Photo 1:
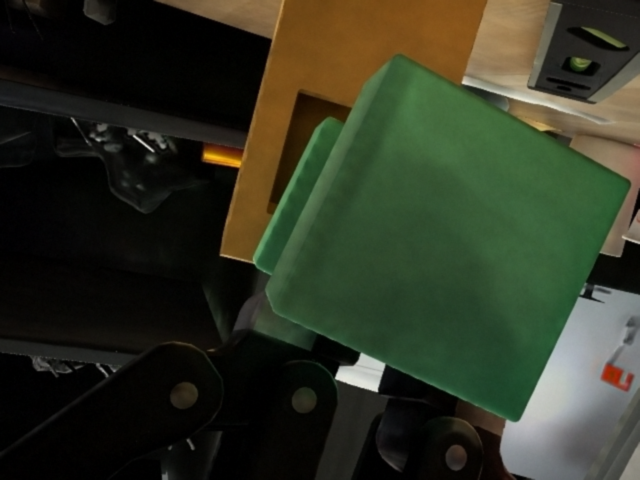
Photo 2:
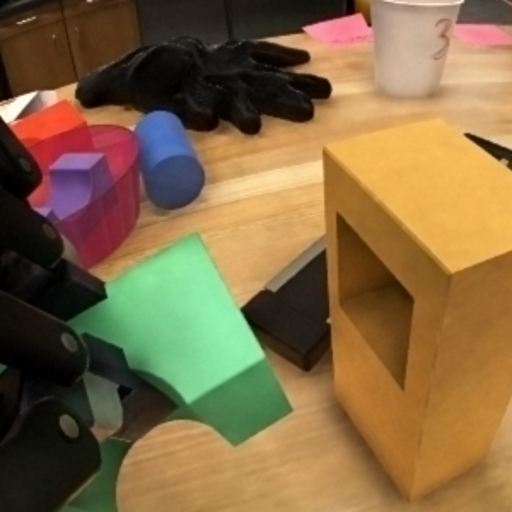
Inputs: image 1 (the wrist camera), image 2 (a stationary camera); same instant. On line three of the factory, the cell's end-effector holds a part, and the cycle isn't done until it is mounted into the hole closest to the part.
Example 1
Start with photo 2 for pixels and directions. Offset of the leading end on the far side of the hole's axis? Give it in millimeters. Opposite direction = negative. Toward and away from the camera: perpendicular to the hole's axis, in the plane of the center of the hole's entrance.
-9
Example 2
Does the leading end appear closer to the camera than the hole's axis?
Yes
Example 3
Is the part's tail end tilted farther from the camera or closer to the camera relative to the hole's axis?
Farther
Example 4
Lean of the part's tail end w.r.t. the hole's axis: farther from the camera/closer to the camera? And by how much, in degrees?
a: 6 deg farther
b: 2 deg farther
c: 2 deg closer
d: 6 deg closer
a
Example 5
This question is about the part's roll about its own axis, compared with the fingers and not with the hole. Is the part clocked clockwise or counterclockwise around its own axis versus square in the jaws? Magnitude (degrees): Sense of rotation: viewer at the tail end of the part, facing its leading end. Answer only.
Clockwise, 2 deg
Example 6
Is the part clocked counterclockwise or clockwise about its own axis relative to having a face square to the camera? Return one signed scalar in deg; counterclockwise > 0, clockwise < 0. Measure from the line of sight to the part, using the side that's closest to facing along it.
30
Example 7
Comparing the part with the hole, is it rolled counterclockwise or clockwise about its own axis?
Clockwise
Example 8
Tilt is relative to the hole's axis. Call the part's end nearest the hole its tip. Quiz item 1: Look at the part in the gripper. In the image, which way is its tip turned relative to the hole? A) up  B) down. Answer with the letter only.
A
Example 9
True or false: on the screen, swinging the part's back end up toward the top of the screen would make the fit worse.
False
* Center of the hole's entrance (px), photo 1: x=344, y=168
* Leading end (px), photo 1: x=350, y=225
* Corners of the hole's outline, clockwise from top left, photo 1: x=299, y=87, x=422, y=124, x=386, y=244, x=265, y=213
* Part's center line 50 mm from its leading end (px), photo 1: x=409, y=235
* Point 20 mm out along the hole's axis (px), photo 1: x=355, y=175
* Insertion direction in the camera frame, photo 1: [-0.12, -0.21, 0.97]
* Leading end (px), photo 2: x=246, y=325
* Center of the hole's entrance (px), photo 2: x=370, y=302
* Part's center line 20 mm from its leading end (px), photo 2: x=175, y=367
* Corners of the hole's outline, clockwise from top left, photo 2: x=336, y=209, x=414, y=298, x=403, y=392, x=339, y=305
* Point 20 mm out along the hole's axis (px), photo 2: x=305, y=329
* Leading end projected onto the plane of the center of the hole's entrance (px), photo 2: x=372, y=274
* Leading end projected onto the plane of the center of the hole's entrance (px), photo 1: x=331, y=204
